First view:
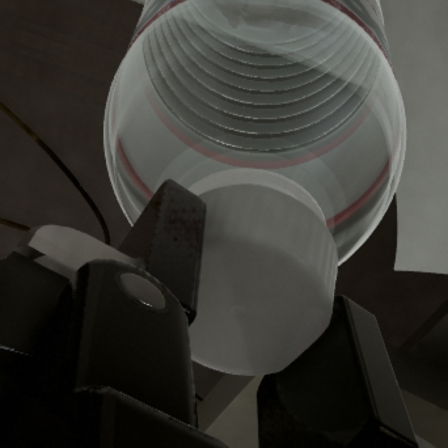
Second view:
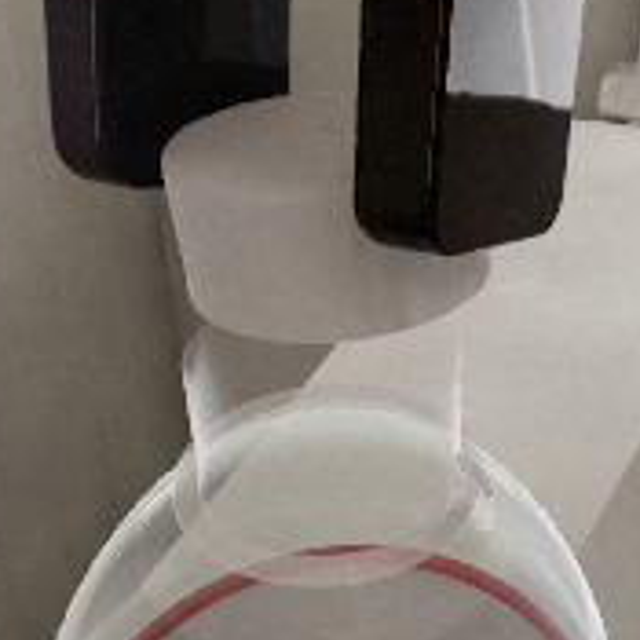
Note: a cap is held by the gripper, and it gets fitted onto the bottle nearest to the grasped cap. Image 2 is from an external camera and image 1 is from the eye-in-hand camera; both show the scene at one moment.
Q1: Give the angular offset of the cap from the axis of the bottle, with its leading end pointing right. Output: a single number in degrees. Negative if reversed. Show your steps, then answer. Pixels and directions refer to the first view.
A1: Leading end at (250, 259)
10 mm back along its center line: (241, 299)
If it were straight, that would be at (247, 300)
The difference has a component of 6.7 px left
At about 6.78 px/mm, that's 6.7 / 6.78 = 1.0 mm
Its back end leans asin(1.0 / 10) = 6° that way, so its leading end points right
=> 6

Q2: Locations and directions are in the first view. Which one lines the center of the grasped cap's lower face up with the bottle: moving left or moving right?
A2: left

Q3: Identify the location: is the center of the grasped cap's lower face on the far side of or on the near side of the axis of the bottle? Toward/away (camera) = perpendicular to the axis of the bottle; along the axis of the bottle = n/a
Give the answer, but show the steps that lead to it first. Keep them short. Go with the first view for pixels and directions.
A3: The first view: leading end at (250, 259), bottle at (247, 240)
The second view: leading end at (344, 267), bottle at (333, 464)
Let g be the gap along the axis, d the offset away from the first view's camera, and s the offset to the right in the first view
s ≈ 0.7 mm
In the first view it looks 3.0 mm out along the axis: 0.59 g + 0.81 d = 3.0
In the second view it looks 18.2 mm out along the axis: 0.78 g - 0.62 d - 0.08 s = 18.2
Solving: g = 16.7 mm, d = -8.5 mm
=> near side
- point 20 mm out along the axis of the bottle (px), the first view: (242, 313)
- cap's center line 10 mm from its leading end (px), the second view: (329, 163)
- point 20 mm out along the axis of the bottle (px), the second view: (324, 275)
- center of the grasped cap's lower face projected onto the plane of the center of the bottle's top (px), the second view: (348, 413)
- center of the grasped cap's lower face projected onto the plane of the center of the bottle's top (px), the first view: (254, 201)
